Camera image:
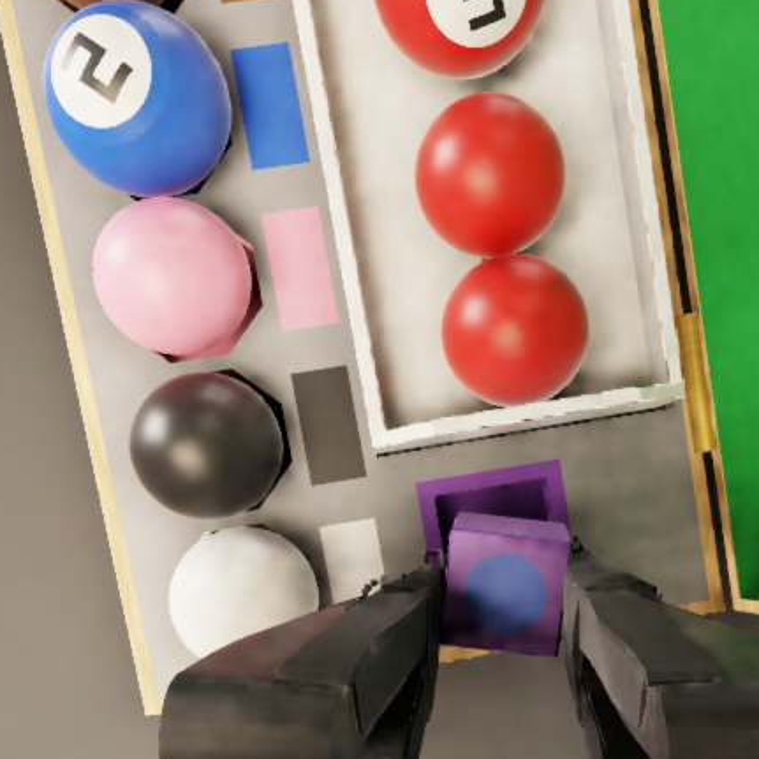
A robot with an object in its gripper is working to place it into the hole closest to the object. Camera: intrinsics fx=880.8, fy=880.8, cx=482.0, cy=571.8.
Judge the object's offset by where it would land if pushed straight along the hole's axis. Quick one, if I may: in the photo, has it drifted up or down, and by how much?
Down, 4.7 mm
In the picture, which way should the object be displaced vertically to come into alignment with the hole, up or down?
Up
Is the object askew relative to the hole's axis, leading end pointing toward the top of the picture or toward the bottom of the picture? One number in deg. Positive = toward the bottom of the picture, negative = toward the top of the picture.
-6.6
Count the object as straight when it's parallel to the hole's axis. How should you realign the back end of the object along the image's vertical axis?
Tilt it up
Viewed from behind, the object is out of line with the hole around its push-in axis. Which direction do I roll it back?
Counterclockwise
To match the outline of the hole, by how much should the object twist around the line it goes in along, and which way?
Anticlockwise, 14.7°.
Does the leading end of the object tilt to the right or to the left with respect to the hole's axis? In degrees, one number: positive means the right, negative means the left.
6.5
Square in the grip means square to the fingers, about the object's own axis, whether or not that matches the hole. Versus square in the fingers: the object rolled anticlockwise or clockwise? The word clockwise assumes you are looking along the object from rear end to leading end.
clockwise
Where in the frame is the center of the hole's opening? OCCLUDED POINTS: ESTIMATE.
(499, 543)
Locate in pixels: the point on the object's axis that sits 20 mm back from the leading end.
(505, 591)
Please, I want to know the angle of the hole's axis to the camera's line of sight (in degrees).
6.6°
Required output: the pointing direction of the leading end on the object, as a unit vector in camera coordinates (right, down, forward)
[0.03, -0.20, 0.98]
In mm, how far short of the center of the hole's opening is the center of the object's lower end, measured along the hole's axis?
Can't tell exactly when looking along the axis: probably 3 to 23 mm. A look from the side would settle it.
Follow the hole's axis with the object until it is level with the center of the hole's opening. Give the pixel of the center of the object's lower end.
(499, 564)
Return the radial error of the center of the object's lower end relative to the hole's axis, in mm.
4.7 mm
